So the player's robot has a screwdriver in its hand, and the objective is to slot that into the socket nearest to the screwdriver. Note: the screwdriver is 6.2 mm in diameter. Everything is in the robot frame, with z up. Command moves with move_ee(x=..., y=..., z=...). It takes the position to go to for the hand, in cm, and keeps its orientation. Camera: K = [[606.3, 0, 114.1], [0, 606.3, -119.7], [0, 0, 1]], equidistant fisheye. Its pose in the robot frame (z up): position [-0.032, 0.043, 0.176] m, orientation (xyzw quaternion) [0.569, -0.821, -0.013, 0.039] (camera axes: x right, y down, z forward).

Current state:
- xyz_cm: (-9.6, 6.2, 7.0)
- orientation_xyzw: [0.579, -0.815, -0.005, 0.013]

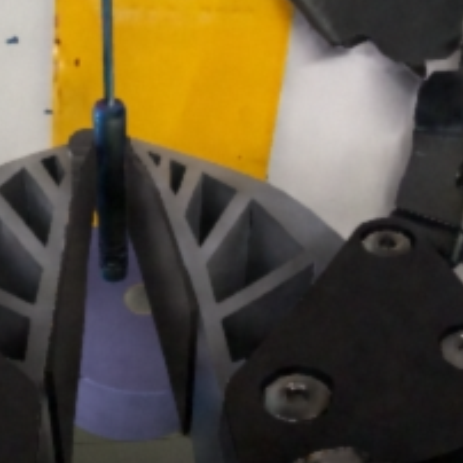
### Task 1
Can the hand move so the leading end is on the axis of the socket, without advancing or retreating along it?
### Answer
move_ee(x=-9.9, y=5.6, z=7.2)
